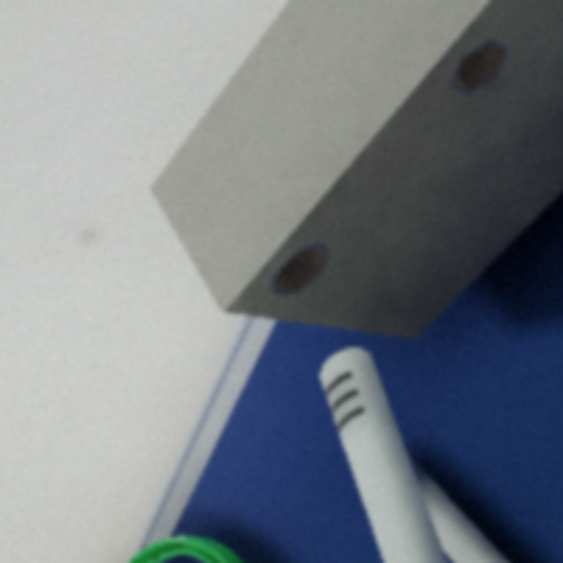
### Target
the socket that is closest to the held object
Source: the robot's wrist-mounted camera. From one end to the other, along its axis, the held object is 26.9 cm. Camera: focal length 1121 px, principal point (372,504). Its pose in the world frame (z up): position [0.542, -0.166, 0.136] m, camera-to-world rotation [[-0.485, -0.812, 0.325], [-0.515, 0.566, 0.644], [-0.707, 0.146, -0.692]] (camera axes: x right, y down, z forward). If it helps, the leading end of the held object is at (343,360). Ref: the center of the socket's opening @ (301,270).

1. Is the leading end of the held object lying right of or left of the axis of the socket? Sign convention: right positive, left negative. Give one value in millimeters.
-1.6
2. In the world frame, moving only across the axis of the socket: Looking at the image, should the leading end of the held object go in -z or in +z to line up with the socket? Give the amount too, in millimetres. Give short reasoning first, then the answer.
Move right ≈ 1.6 mm, along [0.00, -0.77, -0.64]
Move away from the camera ≈ 5.3 mm, along [0.00, 0.64, -0.77]
z: 1.6 × -0.64 + 5.3 × -0.77 = -5.1 mm
Answer: 5.1 mm -z
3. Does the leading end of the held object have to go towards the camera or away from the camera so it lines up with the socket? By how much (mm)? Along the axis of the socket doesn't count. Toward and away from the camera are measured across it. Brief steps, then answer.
Leading end at (343,360), socket at (301,270)
Gap along the axis ≈ 17.9 mm
Pushed straight in, it lands at (281,259)
Its miss has a component of 20.1 px towards the camera
Scale that way ≈ 3.83 px/mm
Offset = 20.1 / 3.83 = 5.2 mm
Answer: 5.2 mm away
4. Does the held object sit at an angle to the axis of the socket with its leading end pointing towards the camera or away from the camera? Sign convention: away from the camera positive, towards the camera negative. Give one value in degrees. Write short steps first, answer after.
If it were straight, the held object would be seen about 64° from end-on
It's seen about 60° from end-on
Its back end leans 64 - 60 = 4° towards the camera, so its leading end points away from the camera
Answer: +4
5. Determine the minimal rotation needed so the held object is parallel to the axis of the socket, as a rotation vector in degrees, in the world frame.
[0, -9, 4]
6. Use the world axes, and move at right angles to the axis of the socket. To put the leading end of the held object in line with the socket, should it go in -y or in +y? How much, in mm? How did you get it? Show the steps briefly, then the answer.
Move right ≈ 1.6 mm, along [0.00, -0.77, -0.64]
Move away from the camera ≈ 5.3 mm, along [0.00, 0.64, -0.77]
y: 1.6 × -0.77 + 5.3 × 0.64 = 2.2 mm
Answer: 2.2 mm +y
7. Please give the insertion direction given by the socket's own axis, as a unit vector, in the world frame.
[1.00, 0.00, 0.00]
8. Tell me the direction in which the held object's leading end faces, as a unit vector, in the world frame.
[0.98, -0.07, -0.16]
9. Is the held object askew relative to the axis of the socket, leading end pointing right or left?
Right
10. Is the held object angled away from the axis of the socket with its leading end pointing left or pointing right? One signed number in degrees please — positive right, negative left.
+9
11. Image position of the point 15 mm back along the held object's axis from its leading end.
(381,456)
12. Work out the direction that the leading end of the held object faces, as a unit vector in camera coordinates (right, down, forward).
[-0.33, -0.86, 0.39]
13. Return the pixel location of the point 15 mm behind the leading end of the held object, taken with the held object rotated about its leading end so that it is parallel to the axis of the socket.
(399,451)
